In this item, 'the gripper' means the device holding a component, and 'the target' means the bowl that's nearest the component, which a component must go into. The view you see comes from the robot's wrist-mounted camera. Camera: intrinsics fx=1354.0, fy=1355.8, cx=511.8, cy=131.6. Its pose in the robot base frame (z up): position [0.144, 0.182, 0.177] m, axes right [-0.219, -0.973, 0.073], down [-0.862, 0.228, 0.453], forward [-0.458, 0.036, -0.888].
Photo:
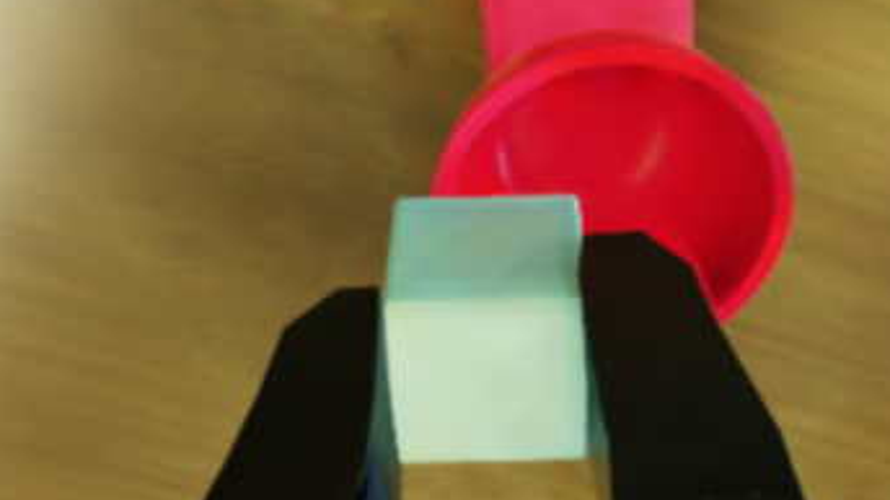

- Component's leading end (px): (488, 272)
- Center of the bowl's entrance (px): (614, 215)
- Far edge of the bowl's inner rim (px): (635, 347)
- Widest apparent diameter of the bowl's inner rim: 330 px
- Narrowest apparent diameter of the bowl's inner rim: 280 px
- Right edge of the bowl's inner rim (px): (776, 184)
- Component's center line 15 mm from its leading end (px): (488, 341)
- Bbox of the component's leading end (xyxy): [394, 190, 578, 348]
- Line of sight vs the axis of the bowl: 31.7°
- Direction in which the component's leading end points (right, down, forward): [-0.01, -0.46, 0.89]
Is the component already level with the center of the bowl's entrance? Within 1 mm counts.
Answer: Yes
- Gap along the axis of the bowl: 0.9 mm
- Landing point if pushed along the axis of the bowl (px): (488, 268)
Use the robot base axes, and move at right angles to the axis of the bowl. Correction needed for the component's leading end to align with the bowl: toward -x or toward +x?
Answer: +x
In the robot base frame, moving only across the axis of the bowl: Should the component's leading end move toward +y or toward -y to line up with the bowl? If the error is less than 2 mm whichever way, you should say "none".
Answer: -y
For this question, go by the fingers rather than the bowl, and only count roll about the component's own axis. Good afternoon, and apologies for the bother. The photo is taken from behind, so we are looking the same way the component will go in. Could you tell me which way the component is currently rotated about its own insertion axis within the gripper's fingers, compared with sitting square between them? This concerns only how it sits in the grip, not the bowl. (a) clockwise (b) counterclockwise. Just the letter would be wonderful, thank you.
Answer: a
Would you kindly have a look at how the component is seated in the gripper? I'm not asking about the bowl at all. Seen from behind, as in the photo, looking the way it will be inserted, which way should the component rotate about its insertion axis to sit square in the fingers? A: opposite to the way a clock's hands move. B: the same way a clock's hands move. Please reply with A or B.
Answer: A
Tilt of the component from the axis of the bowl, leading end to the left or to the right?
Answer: Right
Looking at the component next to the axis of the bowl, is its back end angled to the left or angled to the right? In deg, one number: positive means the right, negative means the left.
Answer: -3.5
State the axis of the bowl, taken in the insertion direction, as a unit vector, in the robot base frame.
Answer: [0.00, 0.00, -1.00]
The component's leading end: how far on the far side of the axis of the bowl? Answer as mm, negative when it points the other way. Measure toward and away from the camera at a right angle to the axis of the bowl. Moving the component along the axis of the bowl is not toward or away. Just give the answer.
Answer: 4.4
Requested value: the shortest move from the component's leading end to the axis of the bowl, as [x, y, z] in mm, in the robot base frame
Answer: [3.6, -17.4, 0.0]
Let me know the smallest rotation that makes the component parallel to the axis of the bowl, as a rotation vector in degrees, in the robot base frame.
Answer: [3, 0, 0]
